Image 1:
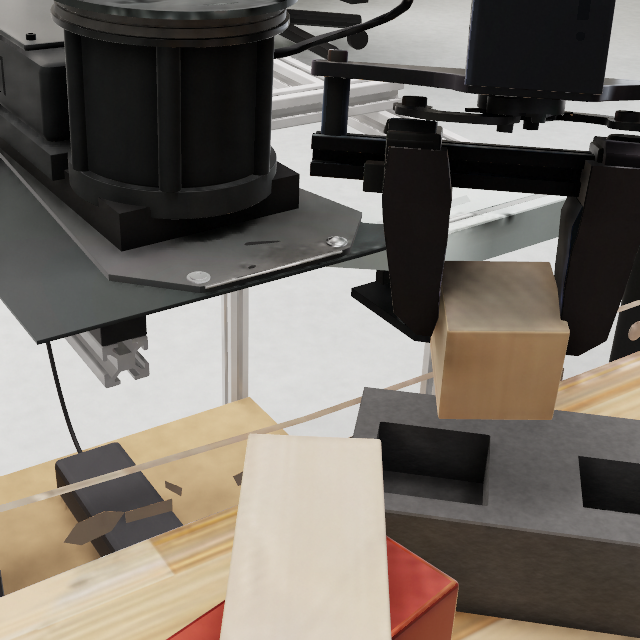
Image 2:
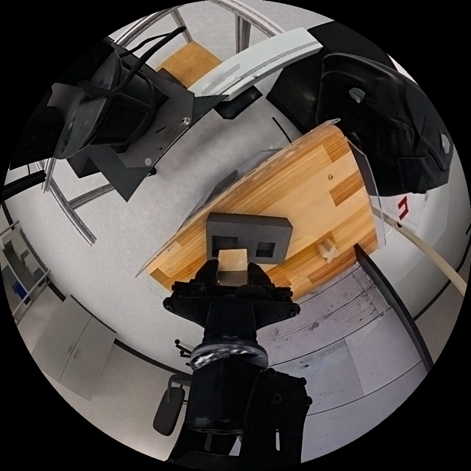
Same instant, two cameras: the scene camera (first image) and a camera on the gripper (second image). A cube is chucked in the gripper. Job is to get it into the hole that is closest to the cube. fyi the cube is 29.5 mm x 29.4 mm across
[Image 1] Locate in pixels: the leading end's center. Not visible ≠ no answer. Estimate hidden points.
x=488, y=382
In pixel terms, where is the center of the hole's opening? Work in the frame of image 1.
x=431, y=461
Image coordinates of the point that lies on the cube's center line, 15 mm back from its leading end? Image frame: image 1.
x=494, y=339
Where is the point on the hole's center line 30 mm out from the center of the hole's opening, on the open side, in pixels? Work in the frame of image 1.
x=441, y=370
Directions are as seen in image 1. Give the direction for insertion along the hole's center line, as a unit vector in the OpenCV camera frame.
[-0.04, 0.87, 0.49]
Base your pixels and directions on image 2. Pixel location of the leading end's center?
x=234, y=258
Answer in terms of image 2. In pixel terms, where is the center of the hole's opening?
x=224, y=247
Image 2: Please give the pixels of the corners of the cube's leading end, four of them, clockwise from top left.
x=219, y=249, x=246, y=248, x=247, y=266, x=223, y=267
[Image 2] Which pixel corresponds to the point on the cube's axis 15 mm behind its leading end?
x=233, y=268
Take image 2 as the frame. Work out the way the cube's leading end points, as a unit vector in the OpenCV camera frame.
[0.03, -0.62, 0.79]
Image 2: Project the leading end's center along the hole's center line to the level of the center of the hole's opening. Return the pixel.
x=234, y=246
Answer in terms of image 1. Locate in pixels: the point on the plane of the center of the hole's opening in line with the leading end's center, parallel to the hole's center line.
x=477, y=460
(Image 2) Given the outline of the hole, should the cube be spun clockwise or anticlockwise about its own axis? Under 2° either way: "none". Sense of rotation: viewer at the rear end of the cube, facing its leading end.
clockwise
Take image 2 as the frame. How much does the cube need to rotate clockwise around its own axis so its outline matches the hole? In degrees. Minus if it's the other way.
9
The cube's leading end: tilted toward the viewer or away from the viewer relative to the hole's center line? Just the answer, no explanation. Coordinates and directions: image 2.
toward
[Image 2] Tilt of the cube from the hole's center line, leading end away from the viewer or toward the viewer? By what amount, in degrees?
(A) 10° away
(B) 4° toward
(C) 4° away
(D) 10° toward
D
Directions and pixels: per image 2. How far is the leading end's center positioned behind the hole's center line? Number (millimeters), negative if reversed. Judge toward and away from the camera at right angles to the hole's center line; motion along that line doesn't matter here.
-3.4
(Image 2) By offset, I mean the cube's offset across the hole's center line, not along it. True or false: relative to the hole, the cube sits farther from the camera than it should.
False
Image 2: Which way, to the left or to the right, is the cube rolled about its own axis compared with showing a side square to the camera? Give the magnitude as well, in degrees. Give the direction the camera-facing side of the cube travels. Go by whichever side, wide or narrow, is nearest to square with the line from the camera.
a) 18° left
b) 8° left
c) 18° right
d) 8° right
b
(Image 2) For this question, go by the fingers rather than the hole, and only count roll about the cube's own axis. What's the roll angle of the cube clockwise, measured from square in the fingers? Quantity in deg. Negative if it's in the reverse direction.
-8
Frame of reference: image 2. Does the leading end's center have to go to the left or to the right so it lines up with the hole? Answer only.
left
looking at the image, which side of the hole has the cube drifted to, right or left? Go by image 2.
right
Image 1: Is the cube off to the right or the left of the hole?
It's off to the right.
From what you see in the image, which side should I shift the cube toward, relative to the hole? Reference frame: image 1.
The left
